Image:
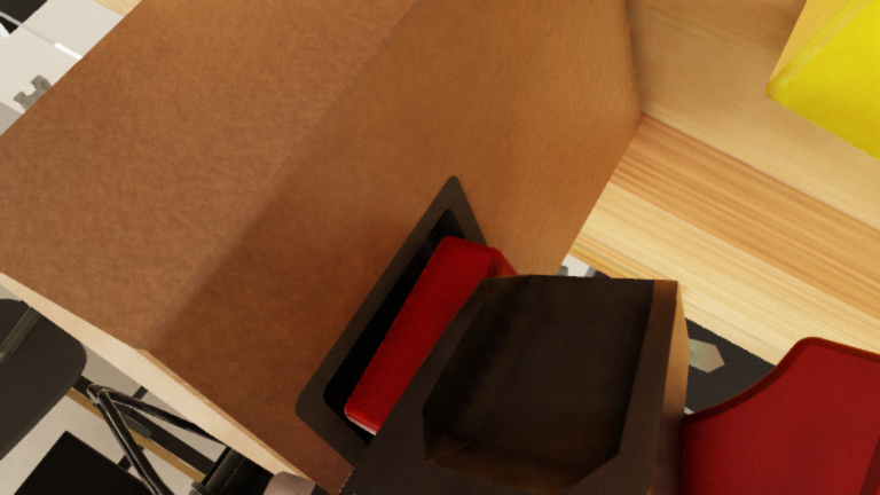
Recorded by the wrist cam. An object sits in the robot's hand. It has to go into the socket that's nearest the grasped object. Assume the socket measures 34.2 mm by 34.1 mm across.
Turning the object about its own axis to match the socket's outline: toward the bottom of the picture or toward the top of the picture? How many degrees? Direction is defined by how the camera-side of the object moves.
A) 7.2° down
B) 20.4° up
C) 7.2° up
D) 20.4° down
C

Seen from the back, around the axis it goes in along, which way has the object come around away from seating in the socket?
Counterclockwise

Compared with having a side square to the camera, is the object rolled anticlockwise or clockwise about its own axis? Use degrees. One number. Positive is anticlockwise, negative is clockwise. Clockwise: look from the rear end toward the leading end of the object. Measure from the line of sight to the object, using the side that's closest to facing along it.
-10.6

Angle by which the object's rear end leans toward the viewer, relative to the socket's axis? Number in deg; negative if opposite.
5.9

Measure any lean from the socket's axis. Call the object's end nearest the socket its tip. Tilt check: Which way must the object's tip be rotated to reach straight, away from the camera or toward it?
The tip must be rotated 5.9° toward the camera.

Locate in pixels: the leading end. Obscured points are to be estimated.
[438, 358]

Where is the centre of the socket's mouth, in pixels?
[426, 351]

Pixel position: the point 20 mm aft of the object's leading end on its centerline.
[546, 405]

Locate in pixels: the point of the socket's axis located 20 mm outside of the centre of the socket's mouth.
[537, 398]

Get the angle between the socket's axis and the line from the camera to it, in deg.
59.9

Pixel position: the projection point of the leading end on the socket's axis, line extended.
[440, 357]

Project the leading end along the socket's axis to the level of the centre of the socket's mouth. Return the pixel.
[424, 352]

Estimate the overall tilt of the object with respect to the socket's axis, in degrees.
5.9
